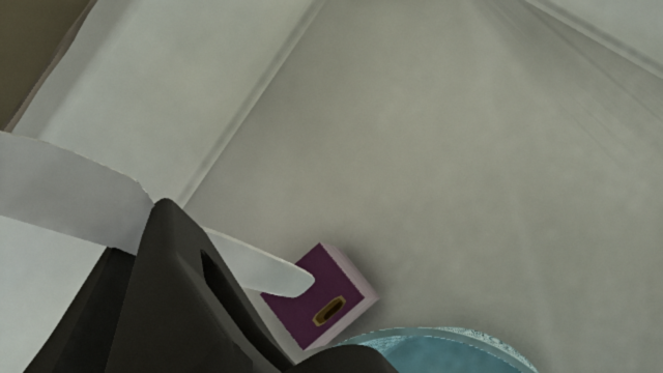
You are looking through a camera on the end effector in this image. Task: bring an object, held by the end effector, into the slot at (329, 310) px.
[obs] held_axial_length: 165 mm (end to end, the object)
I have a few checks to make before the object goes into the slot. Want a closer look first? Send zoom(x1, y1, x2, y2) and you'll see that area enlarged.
zoom(250, 230, 360, 340)
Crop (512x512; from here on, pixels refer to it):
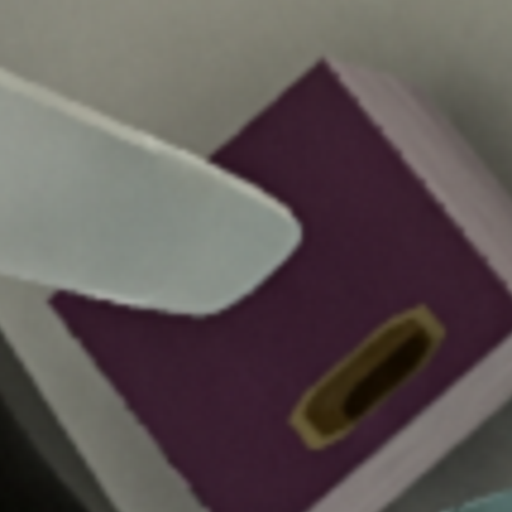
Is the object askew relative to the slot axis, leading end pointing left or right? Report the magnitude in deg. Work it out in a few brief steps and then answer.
Leading end at (258, 267)
30 mm back along its center line: (73, 198)
If it were straight, that would be at (129, 263)
The difference has a component of 59.1 px left
At about 15.8 px/mm, that's 59.1 / 15.8 = 3.7 mm
Its tail end leans asin(3.7 / 30) = 7° that way, so its leading end points right
Answer: Right, 7 degrees
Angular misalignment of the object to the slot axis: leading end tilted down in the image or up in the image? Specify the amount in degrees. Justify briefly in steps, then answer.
Leading end at (258, 267)
30 mm back along its center line: (73, 198)
If it were straight, that would be at (129, 263)
The difference has a component of 65.6 px up in the image
At about 16.8 px/mm, that's 65.6 / 16.8 = 3.9 mm
Its tail end leans asin(3.9 / 30) = 7° that way, so its leading end points down in the image
Answer: Down, 7 degrees
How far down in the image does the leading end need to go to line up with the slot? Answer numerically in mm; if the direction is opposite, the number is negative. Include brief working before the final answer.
Leading end at (258, 267), slot at (368, 377)
Gap along the axis ≈ 32.7 mm
Pushed straight in, it lands at (368, 270)
Its miss has a component of 106.4 px up in the image
Scale that way ≈ 13.2 px/mm
Offset = 106.4 / 13.2 = 8.1 mm
Answer: 8.1
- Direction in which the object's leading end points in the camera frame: [0.34, 0.26, 0.90]
